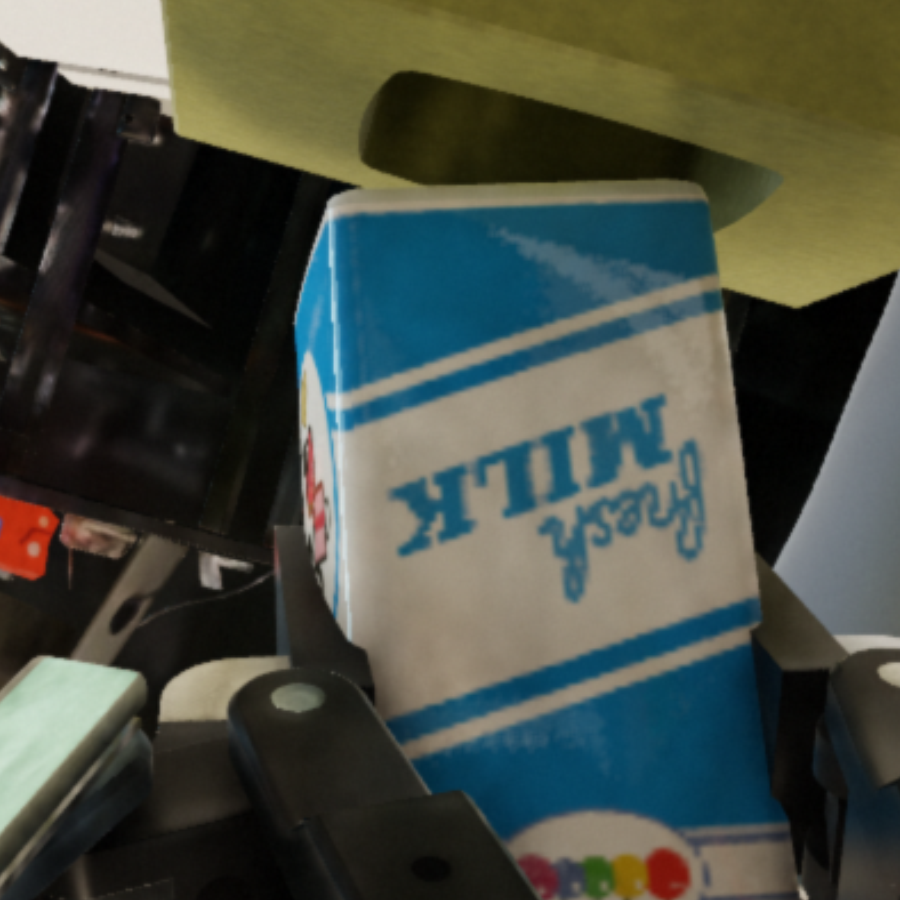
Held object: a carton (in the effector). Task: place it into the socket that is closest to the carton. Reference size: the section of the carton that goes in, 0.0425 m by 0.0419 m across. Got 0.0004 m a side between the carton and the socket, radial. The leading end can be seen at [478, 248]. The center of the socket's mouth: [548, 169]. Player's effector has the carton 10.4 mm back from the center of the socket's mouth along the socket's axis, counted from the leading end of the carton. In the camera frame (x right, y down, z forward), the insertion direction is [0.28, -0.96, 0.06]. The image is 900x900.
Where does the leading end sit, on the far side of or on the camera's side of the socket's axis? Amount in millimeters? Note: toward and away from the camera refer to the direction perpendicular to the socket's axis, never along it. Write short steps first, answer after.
Leading end at [478, 248], socket at [548, 169]
Gap along the axis ≈ 10.4 mm
Pushed straight in, it lands at [503, 159]
Its miss has a component of 0.7 px away from the camera
Scale that way ≈ 2.56 px/mm
Offset = 0.7 / 2.56 = 0.3 mm
So: 0.3 mm to the far side

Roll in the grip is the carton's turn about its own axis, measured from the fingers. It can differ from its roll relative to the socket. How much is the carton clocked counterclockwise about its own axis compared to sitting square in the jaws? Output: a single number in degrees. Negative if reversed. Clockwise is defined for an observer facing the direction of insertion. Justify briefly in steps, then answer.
Across its leading end, its midline runs from [307, 254] to [649, 243]
Square in the fingers, that would run from [306, 256] to [651, 240]
So it's rolled about 2° clockwise
So: -2

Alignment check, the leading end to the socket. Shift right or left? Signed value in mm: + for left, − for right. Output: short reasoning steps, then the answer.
Leading end at [478, 248], socket at [548, 169]
Gap along the axis ≈ 10.4 mm
Pushed straight in, it lands at [503, 159]
Its miss has a component of 45.9 px left
Scale that way ≈ 9.13 px/mm
Offset = 45.9 / 9.13 = 5.0 mm
So: -5.0

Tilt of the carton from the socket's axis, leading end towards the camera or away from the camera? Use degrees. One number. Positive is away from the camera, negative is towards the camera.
8

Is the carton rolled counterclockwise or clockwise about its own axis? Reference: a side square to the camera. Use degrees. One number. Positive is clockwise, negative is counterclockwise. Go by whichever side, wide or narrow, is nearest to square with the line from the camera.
13

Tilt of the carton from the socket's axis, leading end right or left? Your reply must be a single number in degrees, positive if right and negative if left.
-19

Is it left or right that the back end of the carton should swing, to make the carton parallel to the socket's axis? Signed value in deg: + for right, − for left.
-19

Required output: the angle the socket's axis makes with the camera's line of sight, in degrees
74

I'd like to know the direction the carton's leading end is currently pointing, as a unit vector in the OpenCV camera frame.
[-0.04, -0.97, 0.25]

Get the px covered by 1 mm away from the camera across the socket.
2.6
